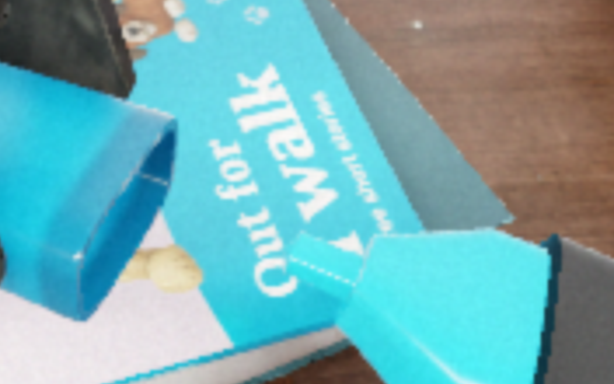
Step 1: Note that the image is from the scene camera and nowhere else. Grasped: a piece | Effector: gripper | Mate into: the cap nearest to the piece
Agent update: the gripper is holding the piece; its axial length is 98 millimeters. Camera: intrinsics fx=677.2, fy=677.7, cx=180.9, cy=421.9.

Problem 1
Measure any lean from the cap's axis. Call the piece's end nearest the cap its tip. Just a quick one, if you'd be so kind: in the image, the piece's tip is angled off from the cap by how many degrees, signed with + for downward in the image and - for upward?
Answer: -3°

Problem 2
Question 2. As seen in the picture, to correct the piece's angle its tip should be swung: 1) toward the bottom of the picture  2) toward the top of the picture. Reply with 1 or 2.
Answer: 1

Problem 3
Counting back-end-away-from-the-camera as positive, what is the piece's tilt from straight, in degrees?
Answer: 5 degrees

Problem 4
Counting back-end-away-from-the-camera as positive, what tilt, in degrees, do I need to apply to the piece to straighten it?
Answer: -5 degrees

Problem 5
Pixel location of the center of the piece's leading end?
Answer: [283, 248]

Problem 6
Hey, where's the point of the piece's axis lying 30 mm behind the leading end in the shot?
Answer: [553, 365]

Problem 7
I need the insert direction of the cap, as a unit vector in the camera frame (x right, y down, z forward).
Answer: [-0.92, -0.38, 0.13]

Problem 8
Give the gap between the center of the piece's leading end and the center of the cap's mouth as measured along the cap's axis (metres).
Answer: 0.018 m

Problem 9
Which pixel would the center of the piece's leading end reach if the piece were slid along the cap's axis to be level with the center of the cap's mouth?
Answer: [129, 191]

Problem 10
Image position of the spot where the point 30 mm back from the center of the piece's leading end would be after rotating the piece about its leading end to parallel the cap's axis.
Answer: [570, 353]
